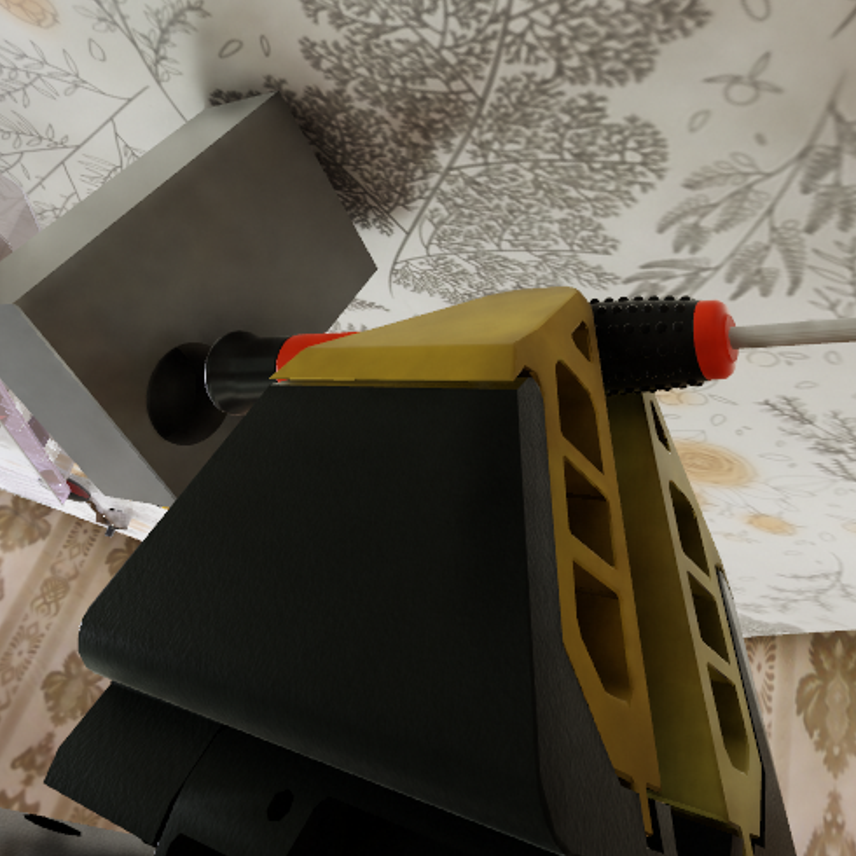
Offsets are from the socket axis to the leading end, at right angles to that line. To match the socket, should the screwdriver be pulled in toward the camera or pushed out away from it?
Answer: Pulled in

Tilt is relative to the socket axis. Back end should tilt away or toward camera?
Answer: toward

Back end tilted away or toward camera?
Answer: away

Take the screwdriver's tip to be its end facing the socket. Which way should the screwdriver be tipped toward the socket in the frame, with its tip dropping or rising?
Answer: rising

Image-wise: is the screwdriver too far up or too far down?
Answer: Too far up

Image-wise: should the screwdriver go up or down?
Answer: Down

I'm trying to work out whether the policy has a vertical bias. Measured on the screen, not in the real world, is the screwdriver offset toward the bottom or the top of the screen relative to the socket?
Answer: Top
